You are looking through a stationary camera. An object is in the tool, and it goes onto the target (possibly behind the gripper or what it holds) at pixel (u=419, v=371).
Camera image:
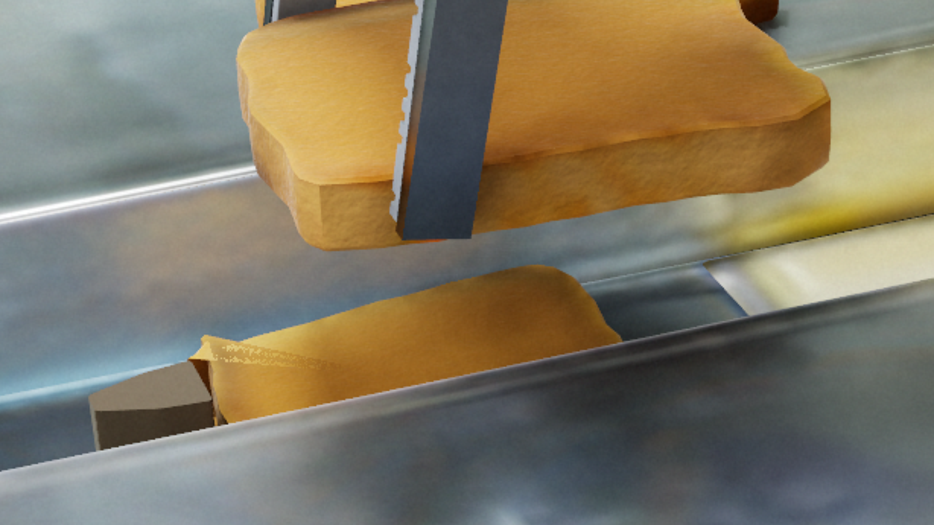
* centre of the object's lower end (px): x=515, y=131
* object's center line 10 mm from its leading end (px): x=512, y=78
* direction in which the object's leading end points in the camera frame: [0.06, 0.88, 0.47]
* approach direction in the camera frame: [0.07, 0.87, 0.48]
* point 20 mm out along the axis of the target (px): x=411, y=272
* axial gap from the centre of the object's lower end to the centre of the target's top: 41.3 mm
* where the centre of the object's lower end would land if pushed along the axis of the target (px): x=527, y=337
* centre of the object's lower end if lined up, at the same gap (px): x=402, y=163
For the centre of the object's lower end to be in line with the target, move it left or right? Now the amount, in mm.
19.9 mm left
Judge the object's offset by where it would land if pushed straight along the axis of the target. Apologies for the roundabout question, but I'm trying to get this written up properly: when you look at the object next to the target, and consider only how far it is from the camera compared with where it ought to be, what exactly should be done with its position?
Move it closer to the camera
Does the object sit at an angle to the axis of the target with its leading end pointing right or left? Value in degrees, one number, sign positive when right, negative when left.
-0.9
